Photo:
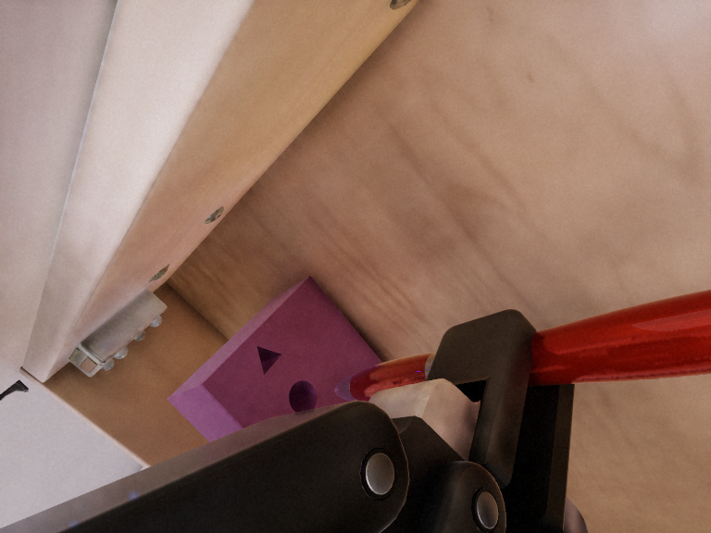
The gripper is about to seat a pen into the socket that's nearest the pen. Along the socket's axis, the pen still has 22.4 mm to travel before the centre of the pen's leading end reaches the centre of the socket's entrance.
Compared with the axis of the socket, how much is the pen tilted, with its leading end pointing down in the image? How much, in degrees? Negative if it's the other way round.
-2
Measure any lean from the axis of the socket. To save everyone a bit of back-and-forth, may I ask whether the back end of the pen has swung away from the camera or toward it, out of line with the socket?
Toward
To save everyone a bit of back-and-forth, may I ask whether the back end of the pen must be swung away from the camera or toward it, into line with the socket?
Away
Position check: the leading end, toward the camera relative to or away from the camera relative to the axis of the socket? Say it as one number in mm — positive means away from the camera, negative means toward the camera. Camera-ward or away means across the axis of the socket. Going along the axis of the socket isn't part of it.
1
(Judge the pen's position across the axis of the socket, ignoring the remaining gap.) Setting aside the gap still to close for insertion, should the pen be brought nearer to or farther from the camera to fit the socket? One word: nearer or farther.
nearer
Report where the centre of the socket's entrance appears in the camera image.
(303, 397)
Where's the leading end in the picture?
(338, 390)
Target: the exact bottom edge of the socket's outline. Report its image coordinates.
(306, 414)
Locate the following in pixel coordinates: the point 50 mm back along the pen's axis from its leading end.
(432, 376)
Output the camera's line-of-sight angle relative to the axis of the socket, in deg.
33 degrees
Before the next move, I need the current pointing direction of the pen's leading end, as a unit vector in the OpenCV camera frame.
[-0.56, 0.33, 0.76]
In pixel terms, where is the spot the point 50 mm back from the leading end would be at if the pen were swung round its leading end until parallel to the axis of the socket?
(442, 366)
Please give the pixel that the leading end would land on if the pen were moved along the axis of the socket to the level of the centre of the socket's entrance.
(306, 398)
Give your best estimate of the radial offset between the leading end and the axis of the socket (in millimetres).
1 mm
